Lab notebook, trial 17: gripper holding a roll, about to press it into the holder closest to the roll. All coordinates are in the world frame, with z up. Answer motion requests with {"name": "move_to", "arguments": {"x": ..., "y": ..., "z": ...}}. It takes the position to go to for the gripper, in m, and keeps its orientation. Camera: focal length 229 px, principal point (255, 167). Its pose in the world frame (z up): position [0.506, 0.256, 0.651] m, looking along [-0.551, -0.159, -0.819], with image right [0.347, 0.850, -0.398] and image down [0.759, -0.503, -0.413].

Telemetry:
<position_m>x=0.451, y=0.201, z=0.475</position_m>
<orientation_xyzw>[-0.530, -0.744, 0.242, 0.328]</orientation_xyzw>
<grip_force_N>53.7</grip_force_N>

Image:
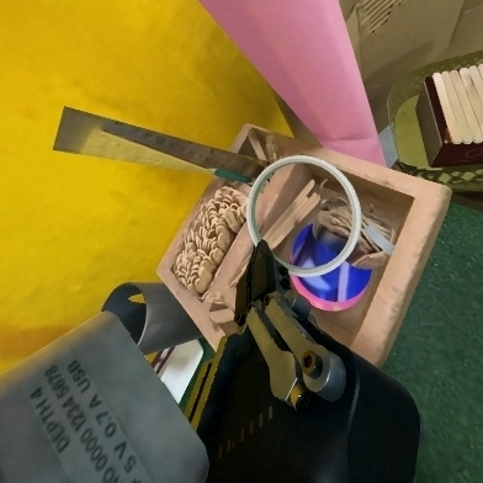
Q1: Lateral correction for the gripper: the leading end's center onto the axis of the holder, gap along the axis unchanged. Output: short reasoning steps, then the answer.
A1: Now at x=0.451, y=0.201, z=0.475
Move by x=0.016, y=-0.001, z=0.000
x: 0.451 + 0.016 = 0.467
y: 0.201 - 0.001 = 0.200
z: 0.475 + 0.000 = 0.475
So: {"name": "move_to", "arguments": {"x": 0.467, "y": 0.200, "z": 0.475}}
